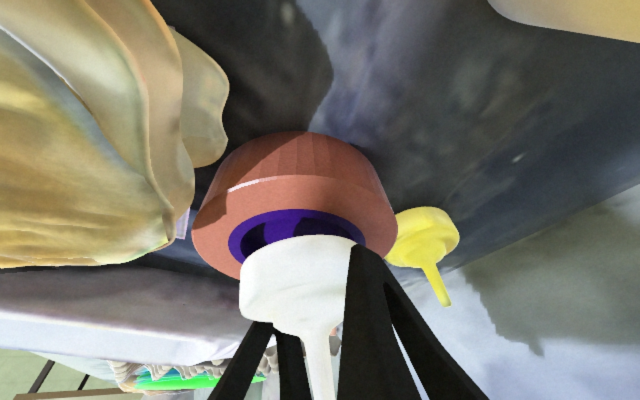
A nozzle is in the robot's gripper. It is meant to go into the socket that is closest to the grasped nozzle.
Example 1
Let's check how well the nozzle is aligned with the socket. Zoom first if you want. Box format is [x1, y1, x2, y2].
[150, 120, 430, 400]
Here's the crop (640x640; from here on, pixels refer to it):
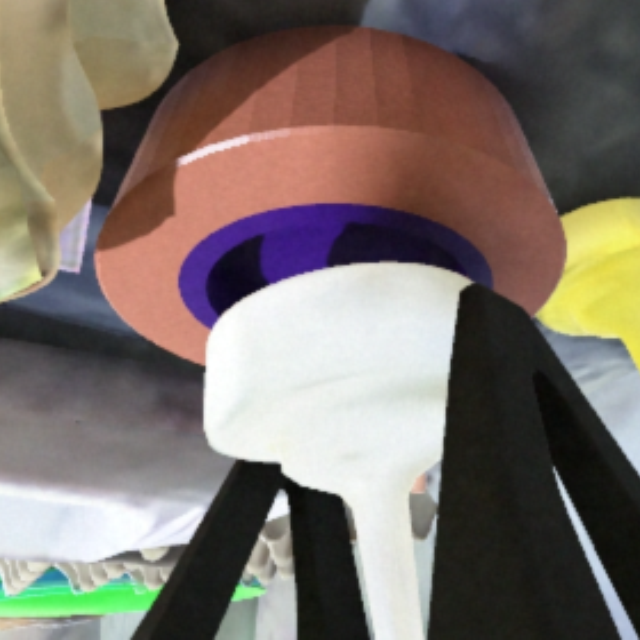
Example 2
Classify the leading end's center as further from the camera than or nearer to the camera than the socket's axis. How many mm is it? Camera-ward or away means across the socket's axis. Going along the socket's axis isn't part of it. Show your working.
Leading end at (356, 331), socket at (343, 300)
Gap along the axis ≈ 9.5 mm
Pushed straight in, it lands at (355, 290)
Its miss has a component of 10.2 px nearer to the camera
Scale that way ≈ 2.35 px/mm
Offset = 10.2 / 2.35 = 4.3 mm
Answer: nearer, 4.3 mm
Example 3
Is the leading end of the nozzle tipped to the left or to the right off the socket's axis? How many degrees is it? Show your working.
Leading end at (356, 331)
30 mm back along its center line: (382, 508)
If it were straight, that would be at (360, 510)
The difference has a component of 22.0 px to the right
At about 6.27 px/mm, that's 22.0 / 6.27 = 3.5 mm
Its back end leans asin(3.5 / 30) = 7° that way, so its leading end points to the left
Answer: left, 7°
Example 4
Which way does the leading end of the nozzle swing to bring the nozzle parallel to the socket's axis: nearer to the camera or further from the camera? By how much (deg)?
further, 3°
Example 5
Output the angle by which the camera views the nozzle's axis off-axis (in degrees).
68°
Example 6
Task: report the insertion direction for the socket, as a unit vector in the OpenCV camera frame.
[-0.07, -0.72, 0.69]
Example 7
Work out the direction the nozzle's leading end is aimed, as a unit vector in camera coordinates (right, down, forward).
[-0.18, -0.75, 0.63]
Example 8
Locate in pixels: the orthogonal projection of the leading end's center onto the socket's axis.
(343, 341)
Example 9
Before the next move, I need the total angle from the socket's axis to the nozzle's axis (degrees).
8°
